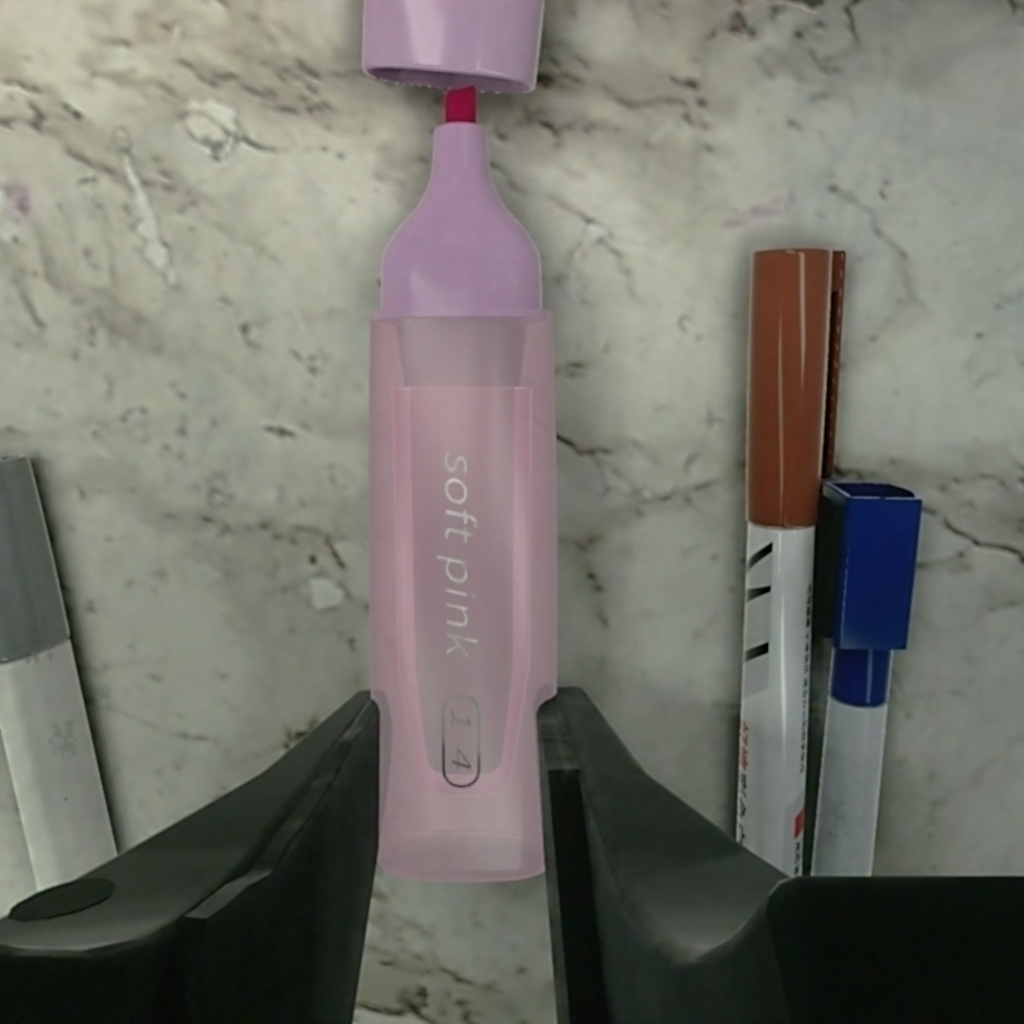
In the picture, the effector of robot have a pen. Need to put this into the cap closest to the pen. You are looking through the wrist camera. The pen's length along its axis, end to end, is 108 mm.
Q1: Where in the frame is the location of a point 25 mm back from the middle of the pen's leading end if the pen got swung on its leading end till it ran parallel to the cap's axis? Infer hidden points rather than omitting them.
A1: (447, 275)
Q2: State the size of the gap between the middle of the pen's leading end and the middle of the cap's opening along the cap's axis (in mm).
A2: 1.1
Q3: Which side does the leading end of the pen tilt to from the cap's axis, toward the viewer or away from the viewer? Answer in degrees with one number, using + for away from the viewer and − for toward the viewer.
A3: 10
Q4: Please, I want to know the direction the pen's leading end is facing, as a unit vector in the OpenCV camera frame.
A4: [0.00, -1.00, -0.09]
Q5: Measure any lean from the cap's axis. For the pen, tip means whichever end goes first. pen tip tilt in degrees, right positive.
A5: -5
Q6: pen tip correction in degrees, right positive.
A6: 5
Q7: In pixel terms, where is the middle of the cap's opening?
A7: (449, 80)
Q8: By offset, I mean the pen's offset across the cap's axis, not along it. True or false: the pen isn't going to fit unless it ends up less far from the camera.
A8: False
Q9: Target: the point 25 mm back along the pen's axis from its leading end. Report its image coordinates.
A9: (461, 274)
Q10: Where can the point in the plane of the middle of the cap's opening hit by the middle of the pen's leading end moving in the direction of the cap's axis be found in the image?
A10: (461, 76)
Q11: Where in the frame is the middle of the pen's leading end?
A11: (460, 85)
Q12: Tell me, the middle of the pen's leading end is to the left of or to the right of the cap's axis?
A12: Right
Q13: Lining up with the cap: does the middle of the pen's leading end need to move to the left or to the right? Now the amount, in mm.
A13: 1.5 mm left
